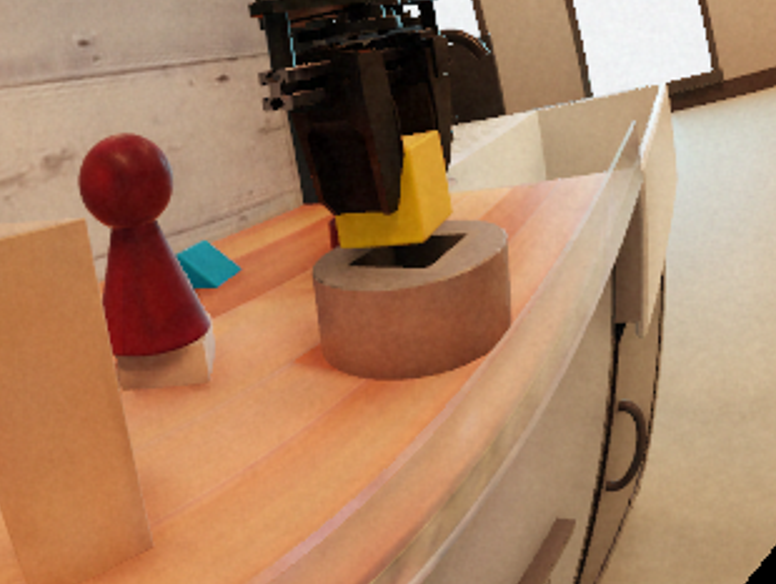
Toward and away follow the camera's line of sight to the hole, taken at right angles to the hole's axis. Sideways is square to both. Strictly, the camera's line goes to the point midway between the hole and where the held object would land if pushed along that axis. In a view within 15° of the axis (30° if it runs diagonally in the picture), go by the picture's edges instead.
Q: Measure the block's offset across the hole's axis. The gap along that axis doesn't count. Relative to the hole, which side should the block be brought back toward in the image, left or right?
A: Right
